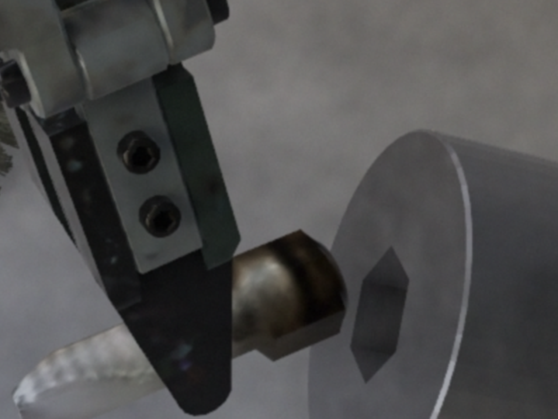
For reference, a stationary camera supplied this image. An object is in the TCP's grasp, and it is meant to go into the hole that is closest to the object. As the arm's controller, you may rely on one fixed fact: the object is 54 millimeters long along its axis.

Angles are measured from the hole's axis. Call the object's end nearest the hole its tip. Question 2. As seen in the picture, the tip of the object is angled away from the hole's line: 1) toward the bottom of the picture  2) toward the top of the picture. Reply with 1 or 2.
2
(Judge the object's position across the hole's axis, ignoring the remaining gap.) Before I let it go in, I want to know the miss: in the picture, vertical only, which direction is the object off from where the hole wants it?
Up
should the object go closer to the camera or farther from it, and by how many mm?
closer to the camera, 3.6 mm
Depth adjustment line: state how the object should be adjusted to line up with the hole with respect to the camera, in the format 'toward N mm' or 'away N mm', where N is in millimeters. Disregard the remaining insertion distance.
toward 3.6 mm
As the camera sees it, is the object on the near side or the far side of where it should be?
the far side
